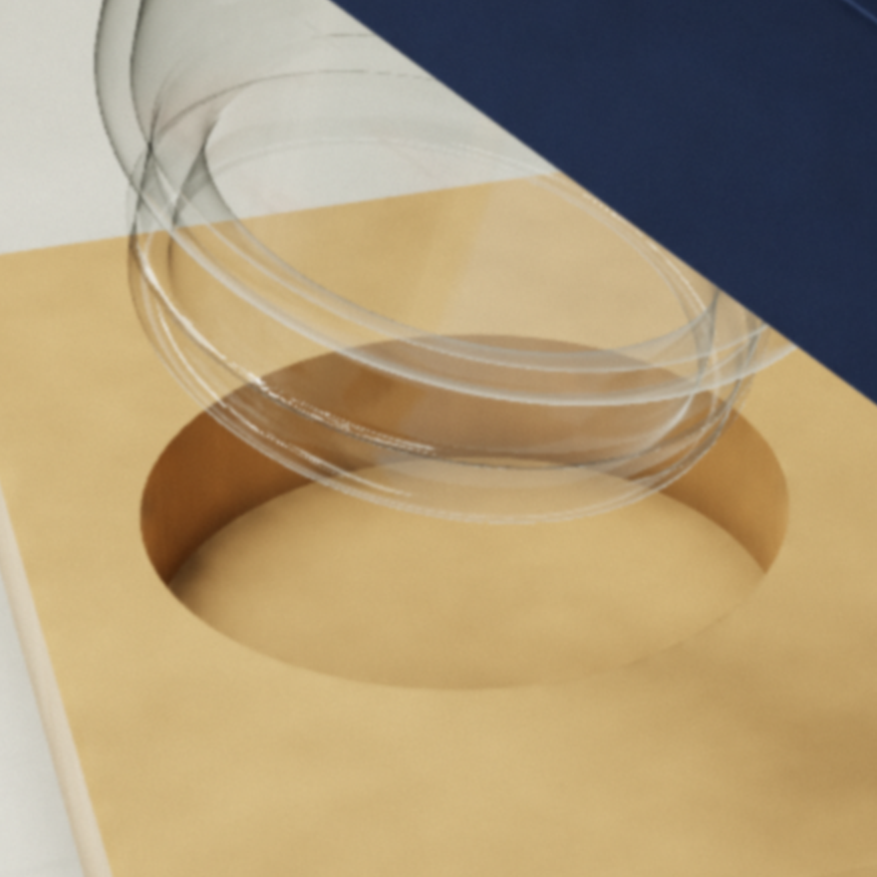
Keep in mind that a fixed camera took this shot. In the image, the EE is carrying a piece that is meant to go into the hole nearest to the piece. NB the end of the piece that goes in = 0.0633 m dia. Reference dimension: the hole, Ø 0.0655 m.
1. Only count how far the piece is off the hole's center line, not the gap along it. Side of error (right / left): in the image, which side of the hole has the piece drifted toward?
Left
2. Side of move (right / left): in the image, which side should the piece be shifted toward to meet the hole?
Right
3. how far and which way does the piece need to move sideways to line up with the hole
2.7 mm right
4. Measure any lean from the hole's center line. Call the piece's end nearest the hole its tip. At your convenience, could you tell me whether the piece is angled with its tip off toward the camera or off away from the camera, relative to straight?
Away
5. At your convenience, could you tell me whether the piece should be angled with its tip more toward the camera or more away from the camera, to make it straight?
Toward
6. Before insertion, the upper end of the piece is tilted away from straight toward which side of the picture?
Right
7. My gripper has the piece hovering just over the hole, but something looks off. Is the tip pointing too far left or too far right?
Too far left.
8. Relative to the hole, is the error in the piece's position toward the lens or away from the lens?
Away from the lens
